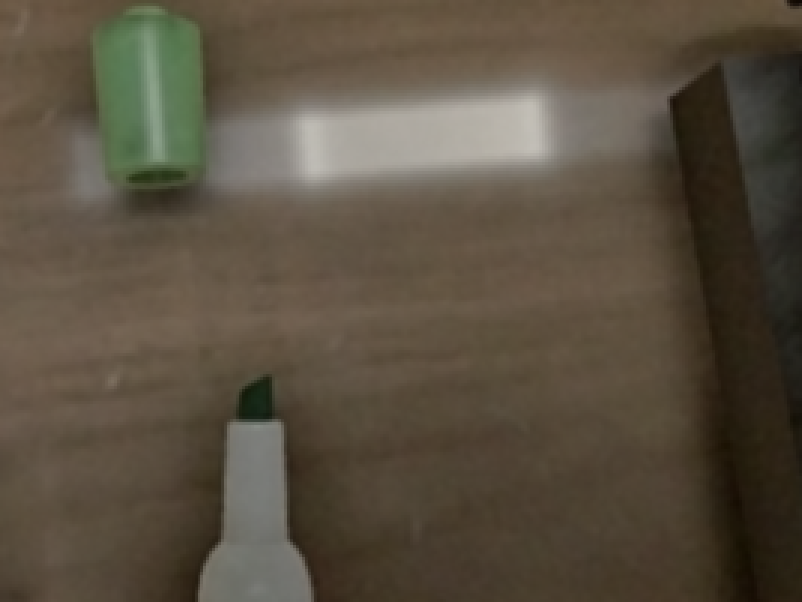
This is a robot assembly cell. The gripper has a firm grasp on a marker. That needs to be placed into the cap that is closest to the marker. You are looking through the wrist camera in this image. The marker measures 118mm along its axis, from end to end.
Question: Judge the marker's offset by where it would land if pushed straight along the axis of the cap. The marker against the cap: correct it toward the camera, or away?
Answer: away

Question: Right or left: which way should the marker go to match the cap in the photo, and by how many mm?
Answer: Left, 13.0 mm

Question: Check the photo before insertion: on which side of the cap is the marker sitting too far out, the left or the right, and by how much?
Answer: The right, 13.0 mm

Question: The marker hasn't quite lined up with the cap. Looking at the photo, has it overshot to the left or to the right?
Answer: It has overshot to the right.

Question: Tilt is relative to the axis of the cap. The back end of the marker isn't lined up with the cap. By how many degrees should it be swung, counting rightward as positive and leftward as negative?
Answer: +5°

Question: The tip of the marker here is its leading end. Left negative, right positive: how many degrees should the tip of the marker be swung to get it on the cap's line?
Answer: -5°
